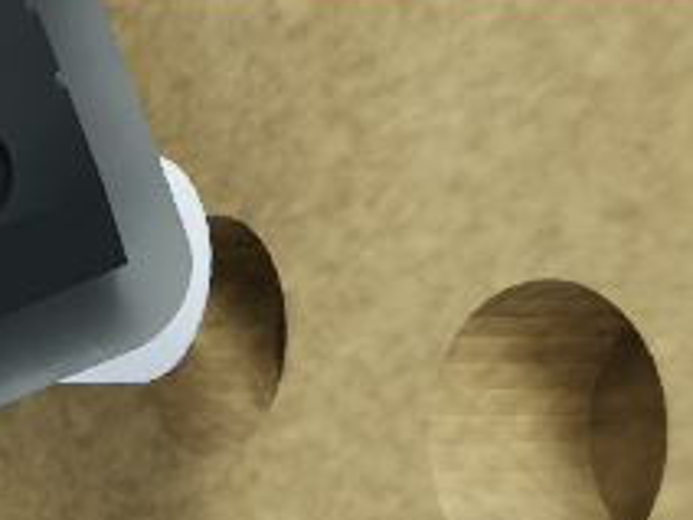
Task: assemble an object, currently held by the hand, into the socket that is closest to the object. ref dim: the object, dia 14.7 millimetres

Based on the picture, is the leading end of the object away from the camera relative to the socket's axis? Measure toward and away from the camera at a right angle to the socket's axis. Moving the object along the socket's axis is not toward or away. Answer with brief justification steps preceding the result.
Leading end at [148, 269], socket at [208, 337]
Gap along the axis ≈ 6.9 mm
Pushed straight in, it lands at [239, 270]
Its miss has a component of 28.0 px toward the camera
Scale that way ≈ 9.08 px/mm
Offset = 28.0 / 9.08 = 3.1 mm
Answer: No
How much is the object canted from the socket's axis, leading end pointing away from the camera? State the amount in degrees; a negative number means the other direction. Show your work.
If it were straight, the object would be seen about 57° from end-on
It's seen about 58° from end-on
Its rear end leans 58 - 57 = 1° away from the camera, so its leading end points toward the camera
Answer: -1
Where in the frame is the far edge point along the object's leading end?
[88, 270]
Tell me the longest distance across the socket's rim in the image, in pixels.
243 px
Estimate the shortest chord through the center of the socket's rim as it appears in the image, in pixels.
146 px
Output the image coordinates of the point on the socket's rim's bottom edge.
[204, 458]
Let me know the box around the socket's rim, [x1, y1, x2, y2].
[140, 214, 286, 457]
